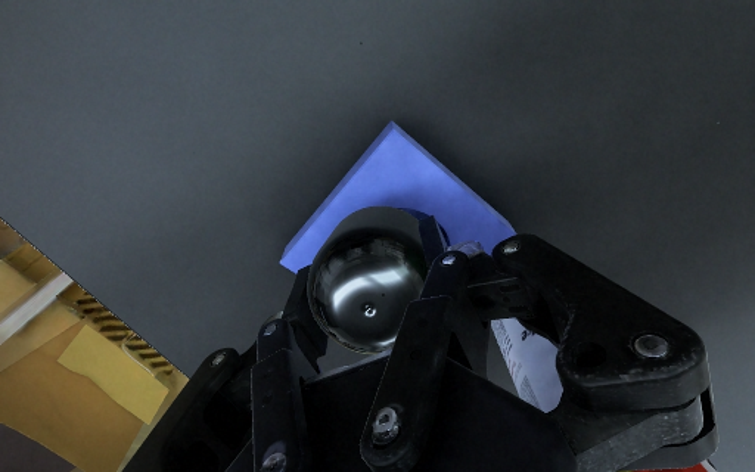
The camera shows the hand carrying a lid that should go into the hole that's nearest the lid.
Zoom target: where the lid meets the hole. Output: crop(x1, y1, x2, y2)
crop(280, 140, 520, 380)
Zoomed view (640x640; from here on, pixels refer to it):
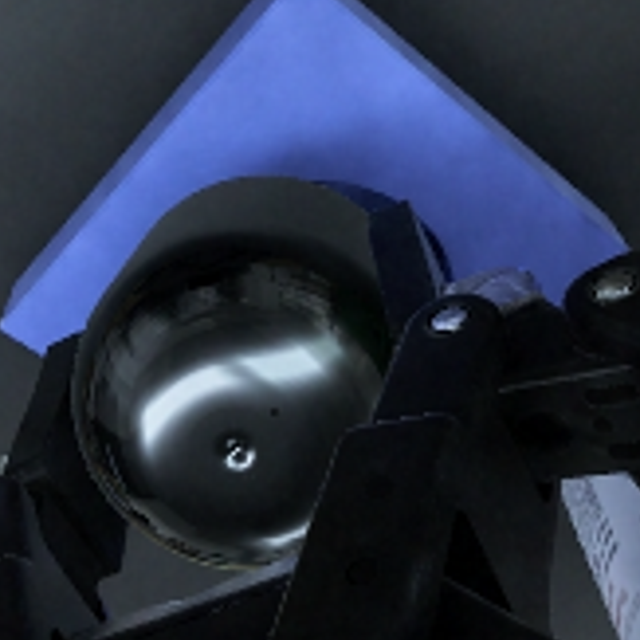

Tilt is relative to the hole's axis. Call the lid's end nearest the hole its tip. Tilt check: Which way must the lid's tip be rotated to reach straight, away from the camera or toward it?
The tip must be rotated 13° toward the camera.

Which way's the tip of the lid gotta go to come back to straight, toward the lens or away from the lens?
Toward

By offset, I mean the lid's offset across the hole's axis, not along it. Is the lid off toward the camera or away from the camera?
toward the camera

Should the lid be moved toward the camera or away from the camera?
away from the camera

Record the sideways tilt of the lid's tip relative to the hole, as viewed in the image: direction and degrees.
Right, 5°

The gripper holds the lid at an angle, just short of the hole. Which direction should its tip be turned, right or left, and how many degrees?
Left, 5 degrees

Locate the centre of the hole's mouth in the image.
(313, 310)

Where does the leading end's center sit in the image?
(267, 319)

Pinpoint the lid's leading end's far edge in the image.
(276, 454)

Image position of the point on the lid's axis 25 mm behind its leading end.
(254, 372)

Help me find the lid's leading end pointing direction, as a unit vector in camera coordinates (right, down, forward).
[0.09, -0.27, 0.96]

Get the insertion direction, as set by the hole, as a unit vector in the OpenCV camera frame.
[-0.02, -0.47, 0.88]

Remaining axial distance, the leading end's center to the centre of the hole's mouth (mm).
11.4 mm

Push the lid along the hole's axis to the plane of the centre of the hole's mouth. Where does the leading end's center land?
(266, 287)

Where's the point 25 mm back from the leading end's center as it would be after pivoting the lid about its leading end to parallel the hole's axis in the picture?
(271, 403)

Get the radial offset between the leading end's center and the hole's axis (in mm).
10.3 mm
